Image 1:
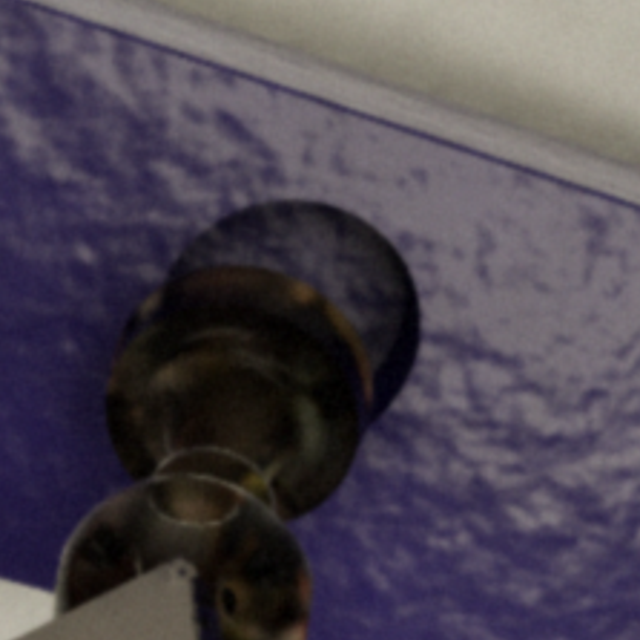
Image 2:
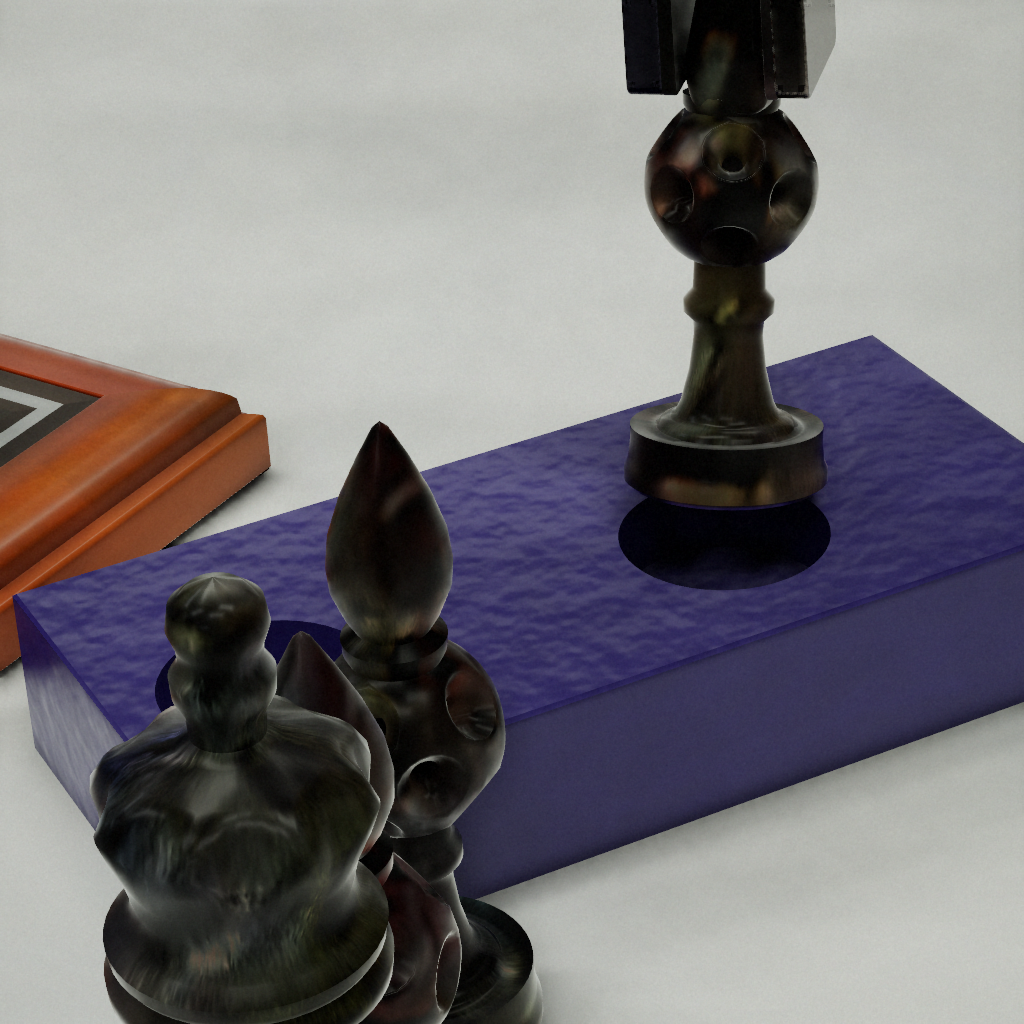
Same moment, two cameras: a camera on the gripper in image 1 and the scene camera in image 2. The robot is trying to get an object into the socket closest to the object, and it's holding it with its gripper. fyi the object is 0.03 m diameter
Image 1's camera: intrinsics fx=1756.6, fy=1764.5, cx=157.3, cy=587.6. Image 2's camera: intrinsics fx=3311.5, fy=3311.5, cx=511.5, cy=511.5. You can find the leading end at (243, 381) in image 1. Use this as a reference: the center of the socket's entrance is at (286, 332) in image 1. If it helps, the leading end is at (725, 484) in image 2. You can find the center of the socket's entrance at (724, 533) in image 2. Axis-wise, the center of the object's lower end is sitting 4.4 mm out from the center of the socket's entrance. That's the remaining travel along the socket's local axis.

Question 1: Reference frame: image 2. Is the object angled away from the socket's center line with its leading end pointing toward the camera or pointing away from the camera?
toward
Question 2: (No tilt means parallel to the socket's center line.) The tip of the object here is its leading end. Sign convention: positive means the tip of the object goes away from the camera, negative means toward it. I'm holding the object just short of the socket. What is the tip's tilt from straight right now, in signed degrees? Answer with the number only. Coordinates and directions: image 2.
-13.7
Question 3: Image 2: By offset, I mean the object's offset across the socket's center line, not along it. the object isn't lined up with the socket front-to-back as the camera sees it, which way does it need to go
forward, toward the camera
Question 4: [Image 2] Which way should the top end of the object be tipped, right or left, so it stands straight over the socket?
It should be tipped left.
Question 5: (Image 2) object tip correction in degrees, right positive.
2.5
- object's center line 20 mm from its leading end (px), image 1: (215, 471)
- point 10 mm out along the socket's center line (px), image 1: (294, 363)
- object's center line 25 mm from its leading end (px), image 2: (729, 320)
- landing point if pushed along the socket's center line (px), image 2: (725, 509)
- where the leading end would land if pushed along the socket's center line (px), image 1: (240, 367)
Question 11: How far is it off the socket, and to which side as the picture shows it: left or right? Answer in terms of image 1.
6 mm to the left
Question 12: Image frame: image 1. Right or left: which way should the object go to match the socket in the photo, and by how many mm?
Right, 6 mm
